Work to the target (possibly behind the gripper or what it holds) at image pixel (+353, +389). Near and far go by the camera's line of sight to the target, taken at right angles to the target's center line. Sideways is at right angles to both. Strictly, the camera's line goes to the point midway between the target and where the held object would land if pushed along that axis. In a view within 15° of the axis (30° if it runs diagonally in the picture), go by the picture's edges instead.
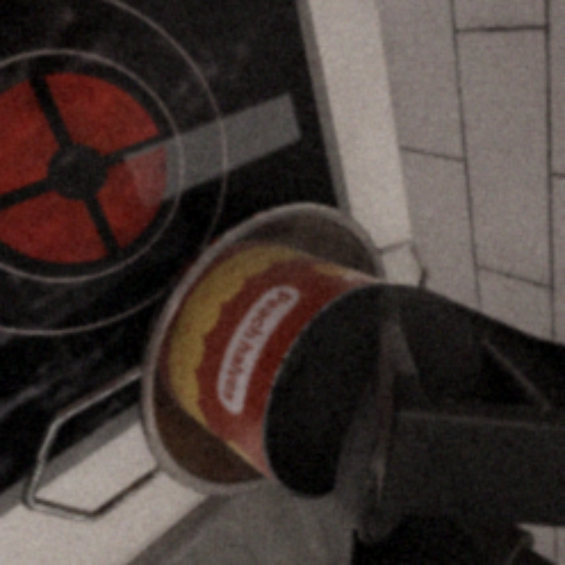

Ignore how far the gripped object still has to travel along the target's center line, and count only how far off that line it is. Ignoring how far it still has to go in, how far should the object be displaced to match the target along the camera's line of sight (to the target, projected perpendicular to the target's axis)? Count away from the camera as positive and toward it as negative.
-7.1 mm
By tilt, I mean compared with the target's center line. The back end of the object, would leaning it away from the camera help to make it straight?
No
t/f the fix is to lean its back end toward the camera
true
